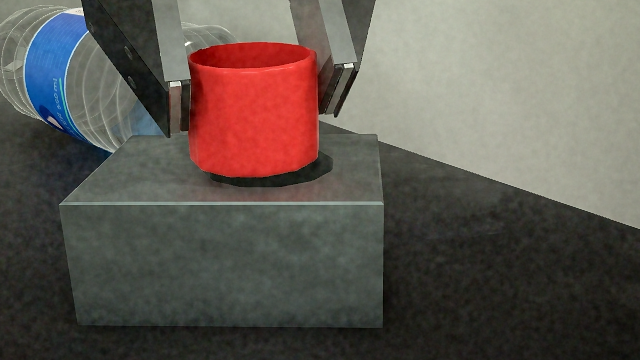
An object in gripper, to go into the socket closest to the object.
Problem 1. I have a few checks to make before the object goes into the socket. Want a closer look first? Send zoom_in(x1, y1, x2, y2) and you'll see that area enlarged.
zoom_in(120, 0, 380, 260)
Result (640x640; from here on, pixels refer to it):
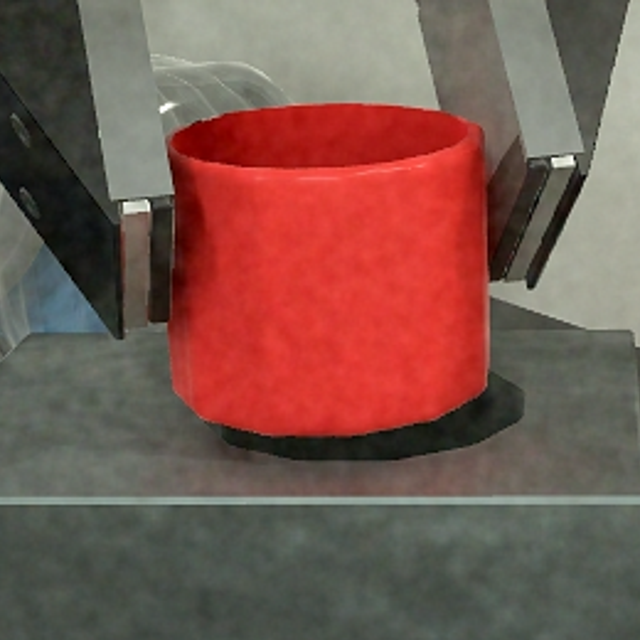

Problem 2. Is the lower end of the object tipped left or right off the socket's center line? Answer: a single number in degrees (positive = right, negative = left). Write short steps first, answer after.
Lower end at [334, 383]
20 mm back along its center line: [323, 211]
If it were straight, that would be at [324, 209]
The difference has a component of 0.7 px left
At about 9.18 px/mm, that's 0.7 / 9.18 = 0.1 mm
Its upper end leans asin(0.1 / 20) = 0° that way
Final answer: 0

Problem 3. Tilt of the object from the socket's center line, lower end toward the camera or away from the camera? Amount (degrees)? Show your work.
Lower end at [334, 383]
20 mm back along its center line: [323, 211]
If it were straight, that would be at [324, 209]
The difference has a component of 2.0 px toward the camera
At about 1.97 px/mm, that's 2.0 / 1.97 = 1.0 mm
Its upper end leans asin(1.0 / 20) = 3° that way, so its lower end points away from the camera
Final answer: 3° away

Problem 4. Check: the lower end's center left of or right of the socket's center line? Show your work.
Lower end at [334, 383], socket at [366, 405]
Gap along the axis ≈ 3.2 mm
Pushed straight in, it lands at [335, 409]
Its miss has a component of 31.4 px left
Scale that way ≈ 8.76 px/mm
Offset = 31.4 / 8.76 = 3.6 mm
Final answer: Left
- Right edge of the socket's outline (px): [527, 397]
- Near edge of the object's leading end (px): [336, 444]
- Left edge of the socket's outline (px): [203, 413]
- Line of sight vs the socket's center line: 71°
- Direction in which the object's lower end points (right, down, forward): [0.02, 0.92, 0.39]
